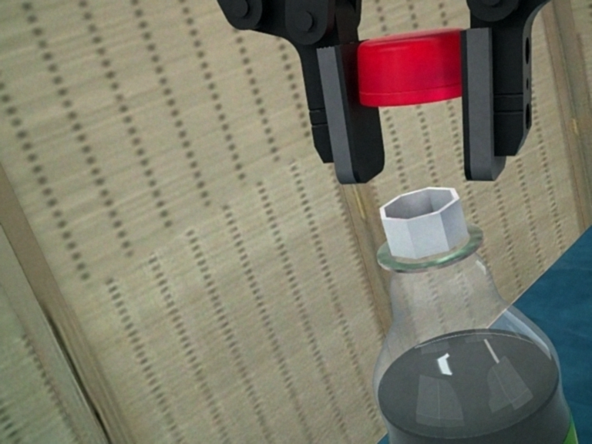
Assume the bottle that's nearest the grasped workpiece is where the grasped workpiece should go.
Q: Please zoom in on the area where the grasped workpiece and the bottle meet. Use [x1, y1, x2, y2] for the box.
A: [260, 0, 550, 290]
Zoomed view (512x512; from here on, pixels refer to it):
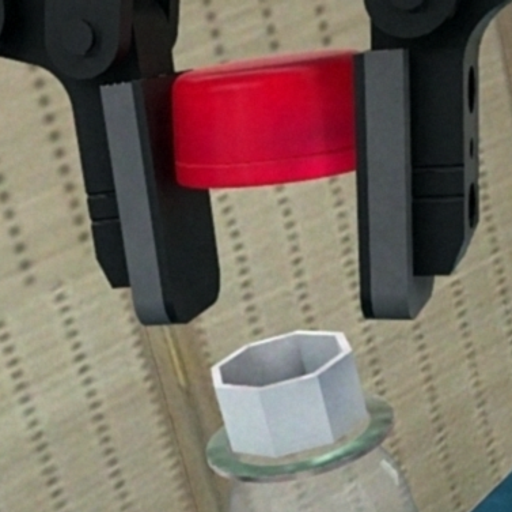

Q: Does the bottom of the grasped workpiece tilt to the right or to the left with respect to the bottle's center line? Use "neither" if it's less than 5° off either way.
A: Left

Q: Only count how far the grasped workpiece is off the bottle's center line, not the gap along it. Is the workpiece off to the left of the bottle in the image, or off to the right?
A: It's off to the right.

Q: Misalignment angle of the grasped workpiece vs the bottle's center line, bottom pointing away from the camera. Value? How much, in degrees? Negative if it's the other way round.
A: -4

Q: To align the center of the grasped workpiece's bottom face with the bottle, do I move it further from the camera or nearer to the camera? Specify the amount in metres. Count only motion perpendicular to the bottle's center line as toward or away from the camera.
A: Further, 0.0119 m

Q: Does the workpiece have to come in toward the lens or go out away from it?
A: out
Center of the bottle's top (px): (279, 359)
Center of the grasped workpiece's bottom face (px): (278, 170)
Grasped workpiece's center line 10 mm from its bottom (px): (272, 102)
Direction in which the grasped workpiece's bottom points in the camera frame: [0.14, 0.95, 0.28]
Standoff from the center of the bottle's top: 0.0341 m
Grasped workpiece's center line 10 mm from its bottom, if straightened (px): (262, 105)
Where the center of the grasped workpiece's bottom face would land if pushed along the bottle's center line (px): (328, 373)
